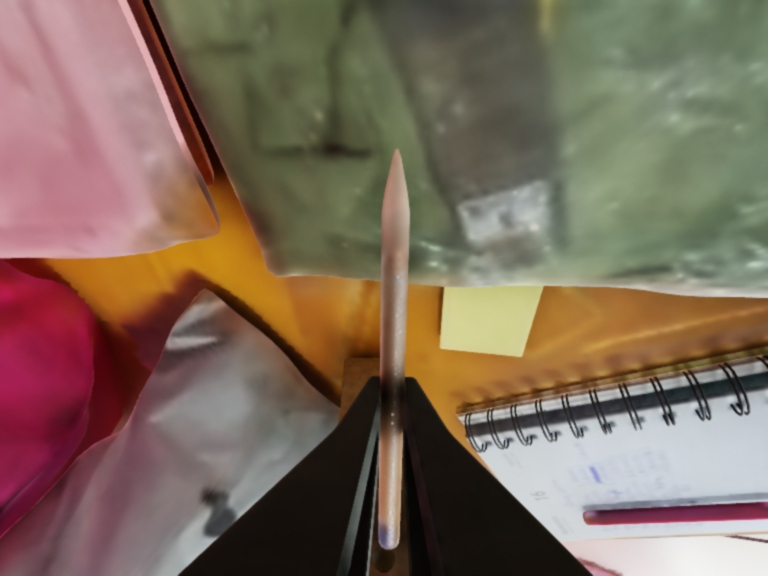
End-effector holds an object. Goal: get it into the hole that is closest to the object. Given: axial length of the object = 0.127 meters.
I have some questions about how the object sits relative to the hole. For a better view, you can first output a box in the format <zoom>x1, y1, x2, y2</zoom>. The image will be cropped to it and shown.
<zoom>310, 456, 430, 576</zoom>
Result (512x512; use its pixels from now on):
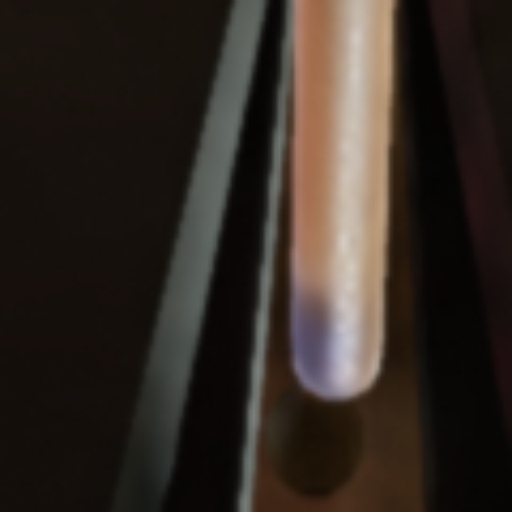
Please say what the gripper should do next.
Swing the object's back end 22° toward the viewer, pivoting on its leading end. Move the object 1.8 mm to the left and 3.5 mm toward the viewer. Then guide it straight in.
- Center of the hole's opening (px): (314, 435)
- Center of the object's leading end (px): (336, 369)
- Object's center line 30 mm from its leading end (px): (342, 67)
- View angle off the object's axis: 39°
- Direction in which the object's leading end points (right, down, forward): [-0.01, 0.96, 0.29]
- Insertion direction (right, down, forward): [0.01, 0.77, 0.63]
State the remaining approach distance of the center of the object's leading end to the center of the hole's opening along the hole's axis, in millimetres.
Unclear when looking along the axis: roughly 0 to 10 mm. A side view would settle it.
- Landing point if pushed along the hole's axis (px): (336, 385)
